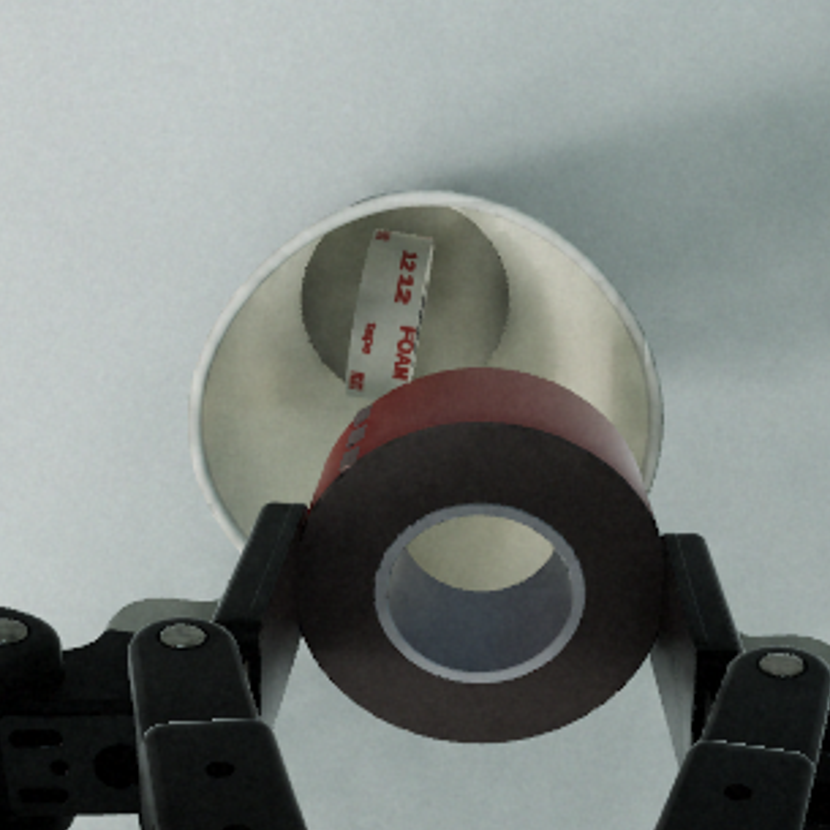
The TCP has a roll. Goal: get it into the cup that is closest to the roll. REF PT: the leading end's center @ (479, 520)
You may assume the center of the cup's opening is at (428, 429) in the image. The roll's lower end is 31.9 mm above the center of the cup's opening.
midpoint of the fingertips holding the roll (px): (479, 576)
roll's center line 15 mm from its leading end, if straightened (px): (489, 557)
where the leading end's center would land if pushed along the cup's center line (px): (463, 458)
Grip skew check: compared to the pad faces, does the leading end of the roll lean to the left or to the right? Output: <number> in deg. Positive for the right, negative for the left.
+0.1
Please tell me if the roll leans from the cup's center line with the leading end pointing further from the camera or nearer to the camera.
nearer
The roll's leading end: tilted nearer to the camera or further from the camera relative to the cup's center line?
nearer
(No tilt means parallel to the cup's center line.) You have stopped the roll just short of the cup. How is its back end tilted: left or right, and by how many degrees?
Left, 6.5°
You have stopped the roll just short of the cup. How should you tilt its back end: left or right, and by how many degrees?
Right, 6.5°
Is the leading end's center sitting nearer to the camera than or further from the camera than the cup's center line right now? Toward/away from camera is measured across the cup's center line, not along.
further
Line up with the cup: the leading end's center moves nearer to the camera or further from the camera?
nearer
